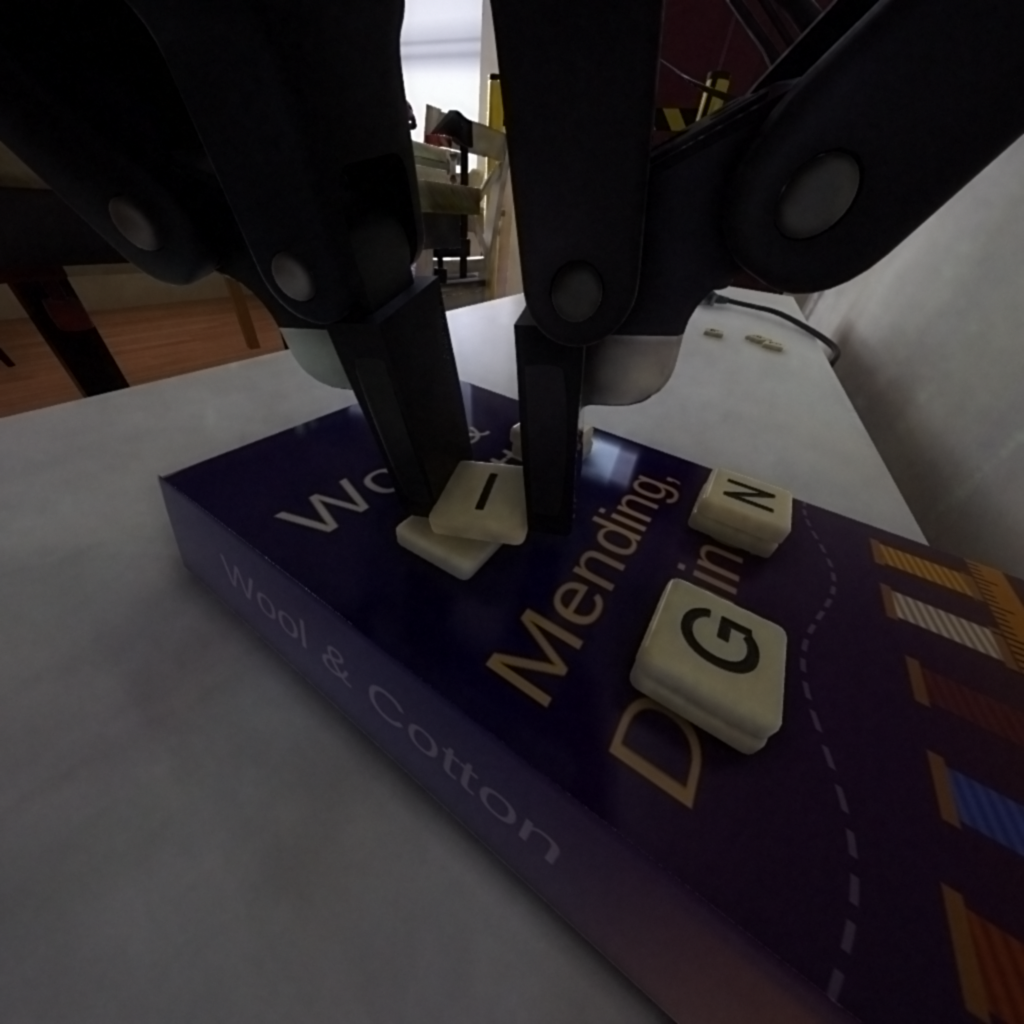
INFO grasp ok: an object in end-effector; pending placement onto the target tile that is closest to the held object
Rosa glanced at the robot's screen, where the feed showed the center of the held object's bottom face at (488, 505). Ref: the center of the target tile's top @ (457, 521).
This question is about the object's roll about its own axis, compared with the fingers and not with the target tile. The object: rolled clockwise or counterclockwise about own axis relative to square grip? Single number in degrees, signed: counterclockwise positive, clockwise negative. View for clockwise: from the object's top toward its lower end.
1
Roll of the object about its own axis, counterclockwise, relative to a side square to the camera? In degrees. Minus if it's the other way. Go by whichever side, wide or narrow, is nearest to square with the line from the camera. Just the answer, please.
-22
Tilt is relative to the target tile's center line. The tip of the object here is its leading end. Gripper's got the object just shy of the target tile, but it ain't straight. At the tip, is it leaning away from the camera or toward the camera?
Away
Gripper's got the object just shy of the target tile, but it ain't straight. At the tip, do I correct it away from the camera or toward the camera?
Toward
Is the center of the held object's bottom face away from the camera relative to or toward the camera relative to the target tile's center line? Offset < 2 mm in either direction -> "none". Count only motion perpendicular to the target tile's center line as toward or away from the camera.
none
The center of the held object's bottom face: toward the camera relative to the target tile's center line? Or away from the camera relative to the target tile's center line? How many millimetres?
Away, 1 mm
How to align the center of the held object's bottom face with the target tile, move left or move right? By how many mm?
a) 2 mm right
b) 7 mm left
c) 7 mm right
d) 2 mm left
b
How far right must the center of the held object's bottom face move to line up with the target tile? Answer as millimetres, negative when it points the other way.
-7
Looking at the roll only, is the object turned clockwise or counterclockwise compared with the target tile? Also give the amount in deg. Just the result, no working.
Counterclockwise, 18°
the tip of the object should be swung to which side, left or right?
left
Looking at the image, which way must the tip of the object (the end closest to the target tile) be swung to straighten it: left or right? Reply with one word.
left
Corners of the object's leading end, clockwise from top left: (461, 472), (541, 481), (523, 547), (429, 533)
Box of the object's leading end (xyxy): [429, 472, 541, 547]
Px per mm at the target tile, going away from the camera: 3.1
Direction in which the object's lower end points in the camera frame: [0.06, 0.70, 0.71]
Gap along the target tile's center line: 4 mm
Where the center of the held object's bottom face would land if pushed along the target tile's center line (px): (487, 520)
